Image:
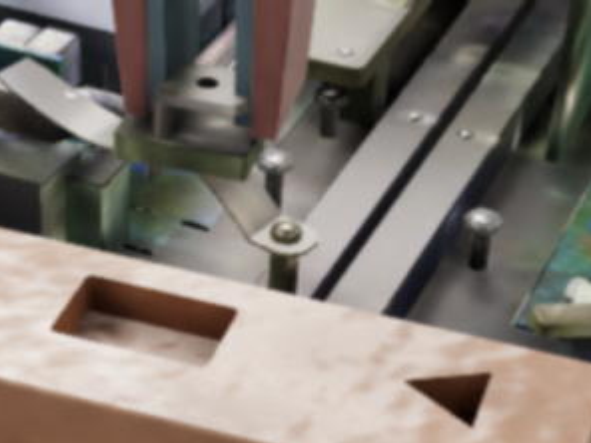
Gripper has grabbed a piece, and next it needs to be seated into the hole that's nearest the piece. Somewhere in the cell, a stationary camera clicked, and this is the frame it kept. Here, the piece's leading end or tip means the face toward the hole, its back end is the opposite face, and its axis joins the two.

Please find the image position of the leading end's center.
[189, 151]

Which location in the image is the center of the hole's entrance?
[145, 319]

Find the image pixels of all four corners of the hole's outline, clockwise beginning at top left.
[88, 274], [239, 309], [205, 368], [48, 330]

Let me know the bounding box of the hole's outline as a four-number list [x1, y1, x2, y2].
[48, 274, 239, 368]

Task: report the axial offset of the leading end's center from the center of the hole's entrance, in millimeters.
31.4

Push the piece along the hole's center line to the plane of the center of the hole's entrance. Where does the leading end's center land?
[183, 302]

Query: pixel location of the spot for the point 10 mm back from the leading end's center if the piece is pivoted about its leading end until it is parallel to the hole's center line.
[191, 99]

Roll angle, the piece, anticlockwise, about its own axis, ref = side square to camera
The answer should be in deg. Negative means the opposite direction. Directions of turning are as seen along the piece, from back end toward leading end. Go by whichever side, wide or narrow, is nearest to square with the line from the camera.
-15.5

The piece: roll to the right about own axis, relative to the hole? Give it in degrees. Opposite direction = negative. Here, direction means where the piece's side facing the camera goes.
+2.9

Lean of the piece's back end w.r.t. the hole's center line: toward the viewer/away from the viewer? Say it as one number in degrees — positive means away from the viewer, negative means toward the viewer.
+0.5

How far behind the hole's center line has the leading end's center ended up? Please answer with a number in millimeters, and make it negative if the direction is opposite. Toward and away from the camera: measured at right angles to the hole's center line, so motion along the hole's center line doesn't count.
+5.8

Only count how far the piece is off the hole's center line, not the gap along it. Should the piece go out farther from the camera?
No

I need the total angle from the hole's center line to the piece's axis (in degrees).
0.6
